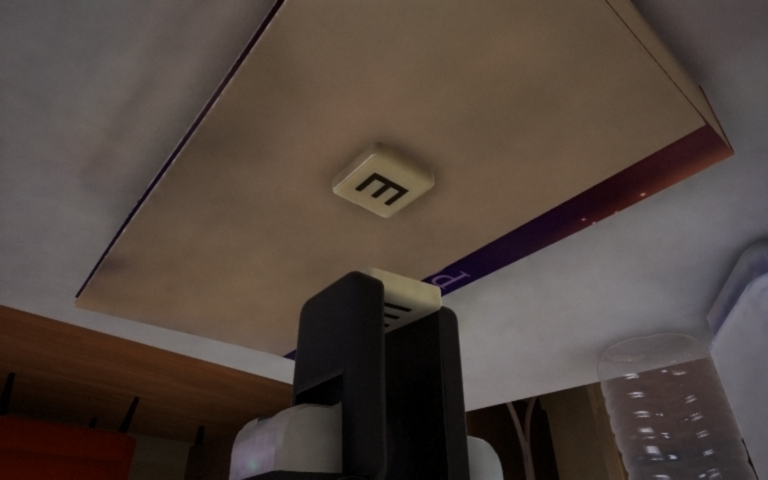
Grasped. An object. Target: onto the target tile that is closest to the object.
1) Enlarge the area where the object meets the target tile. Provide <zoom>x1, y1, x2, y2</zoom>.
<zoom>280, 100, 540, 360</zoom>
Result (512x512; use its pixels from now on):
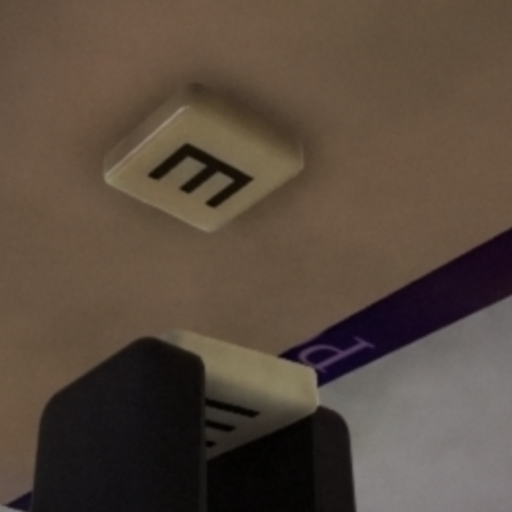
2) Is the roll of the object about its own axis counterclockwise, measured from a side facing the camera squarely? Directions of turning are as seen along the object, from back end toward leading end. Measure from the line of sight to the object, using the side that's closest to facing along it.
no
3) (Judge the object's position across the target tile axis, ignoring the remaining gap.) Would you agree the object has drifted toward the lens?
No
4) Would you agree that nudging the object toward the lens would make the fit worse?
No
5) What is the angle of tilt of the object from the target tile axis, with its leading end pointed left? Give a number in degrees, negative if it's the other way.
-0.8
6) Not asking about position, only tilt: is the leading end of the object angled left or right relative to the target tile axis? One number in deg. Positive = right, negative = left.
+0.8
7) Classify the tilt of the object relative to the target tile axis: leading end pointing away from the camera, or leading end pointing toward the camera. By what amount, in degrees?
0.0°
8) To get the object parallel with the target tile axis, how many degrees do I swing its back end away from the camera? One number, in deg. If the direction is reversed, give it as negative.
0.0
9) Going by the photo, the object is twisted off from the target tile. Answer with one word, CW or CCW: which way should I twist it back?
CW
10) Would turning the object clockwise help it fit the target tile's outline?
Yes.
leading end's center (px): (204, 382)
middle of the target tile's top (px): (203, 176)
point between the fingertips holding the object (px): (198, 405)
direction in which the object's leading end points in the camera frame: [0.00, -0.84, 0.55]
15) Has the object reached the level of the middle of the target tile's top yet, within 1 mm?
no
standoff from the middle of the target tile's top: 27.7 mm
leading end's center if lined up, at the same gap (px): (206, 369)
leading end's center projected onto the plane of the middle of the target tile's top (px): (201, 192)
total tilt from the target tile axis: 0.8°
